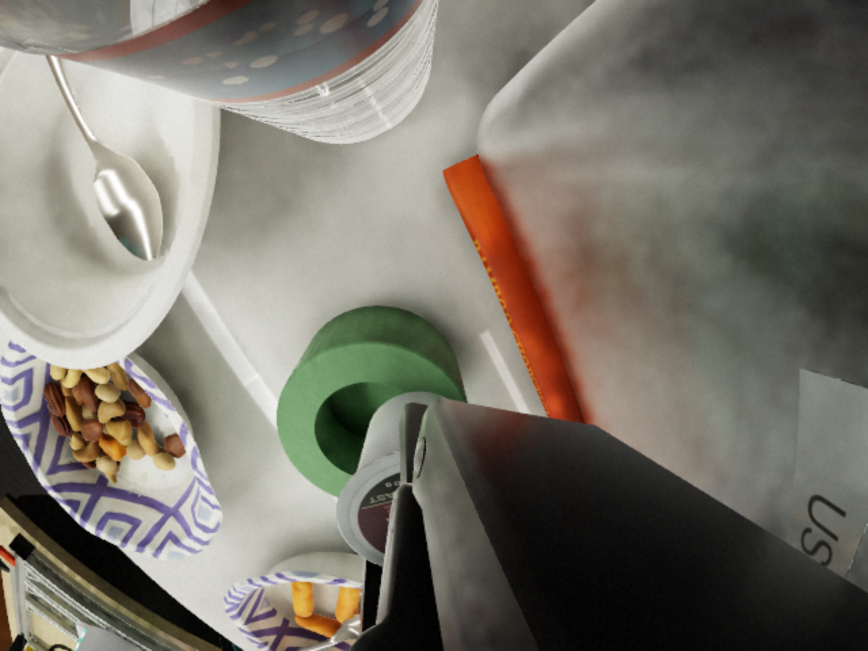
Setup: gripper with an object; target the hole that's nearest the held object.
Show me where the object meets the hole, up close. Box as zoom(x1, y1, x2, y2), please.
zoom(280, 240, 600, 560)
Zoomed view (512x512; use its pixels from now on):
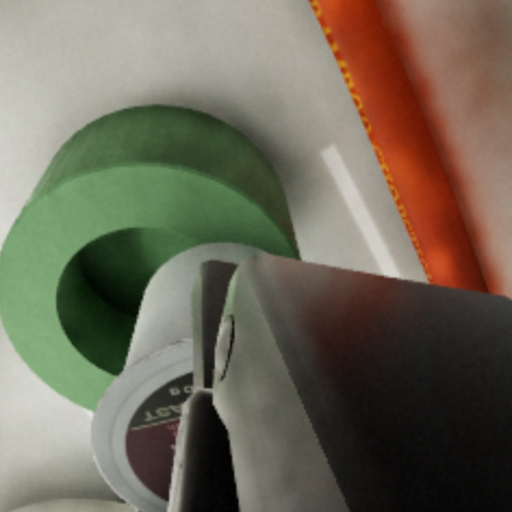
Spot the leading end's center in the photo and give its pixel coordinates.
x=221, y=309
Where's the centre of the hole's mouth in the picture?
x=149, y=311
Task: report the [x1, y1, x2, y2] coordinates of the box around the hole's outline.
[56, 227, 243, 383]
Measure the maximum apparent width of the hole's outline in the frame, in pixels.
188
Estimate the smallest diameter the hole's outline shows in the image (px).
154
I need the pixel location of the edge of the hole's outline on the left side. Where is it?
x=55, y=303
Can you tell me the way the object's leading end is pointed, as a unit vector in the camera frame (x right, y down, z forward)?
[-0.09, -0.33, 0.94]
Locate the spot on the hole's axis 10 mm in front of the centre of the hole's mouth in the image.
x=145, y=336
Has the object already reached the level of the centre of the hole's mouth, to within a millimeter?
Yes
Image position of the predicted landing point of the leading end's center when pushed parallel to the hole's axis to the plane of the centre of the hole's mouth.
x=221, y=307
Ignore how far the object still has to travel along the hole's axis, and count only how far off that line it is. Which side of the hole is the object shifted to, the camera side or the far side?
The camera side, 2.3 mm.
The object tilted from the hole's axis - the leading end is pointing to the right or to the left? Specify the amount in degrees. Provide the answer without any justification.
2.2 degrees left
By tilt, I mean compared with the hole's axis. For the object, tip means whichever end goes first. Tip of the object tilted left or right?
Left
